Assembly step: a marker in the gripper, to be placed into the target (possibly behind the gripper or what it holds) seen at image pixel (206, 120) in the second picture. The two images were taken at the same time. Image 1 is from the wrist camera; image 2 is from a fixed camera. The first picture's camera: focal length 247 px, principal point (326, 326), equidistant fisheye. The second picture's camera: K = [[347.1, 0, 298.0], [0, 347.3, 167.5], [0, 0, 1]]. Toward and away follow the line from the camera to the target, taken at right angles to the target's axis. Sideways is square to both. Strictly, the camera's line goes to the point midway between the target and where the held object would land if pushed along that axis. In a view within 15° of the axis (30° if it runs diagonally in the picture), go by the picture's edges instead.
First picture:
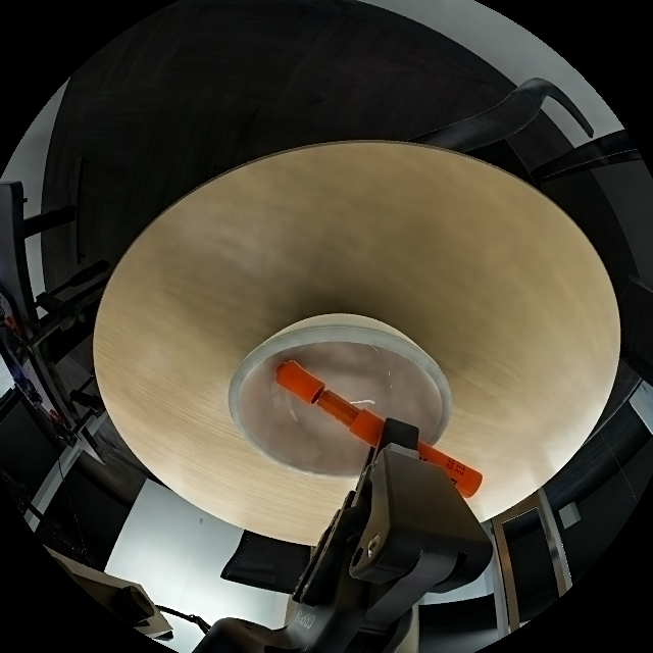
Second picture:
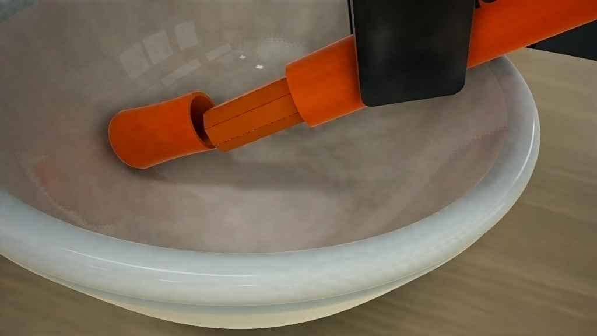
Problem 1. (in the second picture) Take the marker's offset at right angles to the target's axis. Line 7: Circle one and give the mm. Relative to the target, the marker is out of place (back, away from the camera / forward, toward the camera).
Forward, toward the camera, 1.1 mm
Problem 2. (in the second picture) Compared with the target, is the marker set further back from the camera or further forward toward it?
Further forward
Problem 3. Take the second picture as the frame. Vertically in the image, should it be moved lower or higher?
Higher
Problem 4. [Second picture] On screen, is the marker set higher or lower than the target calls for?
lower
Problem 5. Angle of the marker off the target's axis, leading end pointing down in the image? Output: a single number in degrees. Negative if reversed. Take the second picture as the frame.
7.1
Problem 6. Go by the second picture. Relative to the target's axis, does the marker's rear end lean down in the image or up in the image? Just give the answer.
Up
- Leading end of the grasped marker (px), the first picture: (323, 398)
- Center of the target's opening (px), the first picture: (318, 394)
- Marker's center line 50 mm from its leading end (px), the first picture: (387, 439)
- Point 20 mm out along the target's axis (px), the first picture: (343, 411)
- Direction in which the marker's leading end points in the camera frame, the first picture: [-0.79, -0.43, 0.44]
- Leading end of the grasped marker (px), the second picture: (217, 130)
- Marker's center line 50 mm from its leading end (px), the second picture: (384, 60)
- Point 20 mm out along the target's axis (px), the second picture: (267, 103)
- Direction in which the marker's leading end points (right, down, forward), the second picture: [-0.90, 0.31, 0.31]
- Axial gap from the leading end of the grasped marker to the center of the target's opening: 3.2 mm
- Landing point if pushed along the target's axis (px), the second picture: (208, 133)
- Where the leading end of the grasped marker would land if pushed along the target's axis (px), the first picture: (319, 395)
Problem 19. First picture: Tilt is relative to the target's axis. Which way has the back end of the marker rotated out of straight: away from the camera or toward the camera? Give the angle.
Toward the camera, 7.3°
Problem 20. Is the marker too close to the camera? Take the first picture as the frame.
No.
